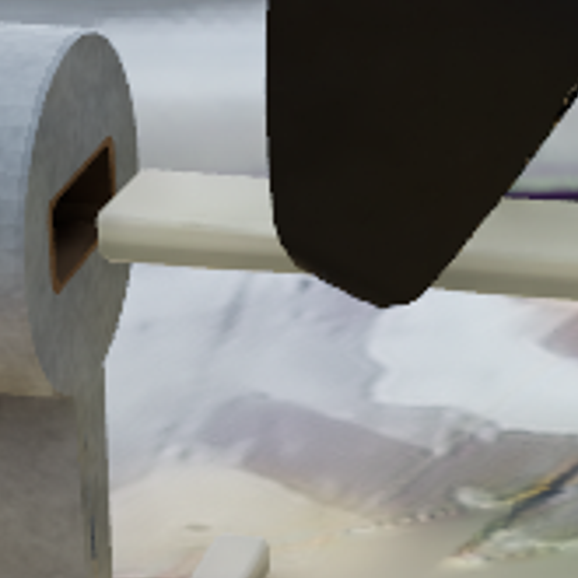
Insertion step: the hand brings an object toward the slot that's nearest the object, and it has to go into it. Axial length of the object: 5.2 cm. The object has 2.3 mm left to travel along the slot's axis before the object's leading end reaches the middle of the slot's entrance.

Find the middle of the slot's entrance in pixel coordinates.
(83, 214)
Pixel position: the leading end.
(115, 213)
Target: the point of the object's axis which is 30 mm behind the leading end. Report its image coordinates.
(476, 242)
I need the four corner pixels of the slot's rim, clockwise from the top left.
(108, 139), (113, 219), (56, 288), (51, 206)
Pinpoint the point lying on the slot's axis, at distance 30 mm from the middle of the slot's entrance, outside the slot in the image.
(444, 240)
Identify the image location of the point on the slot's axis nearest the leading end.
(109, 215)
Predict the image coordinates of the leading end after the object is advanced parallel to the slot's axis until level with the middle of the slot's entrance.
(89, 211)
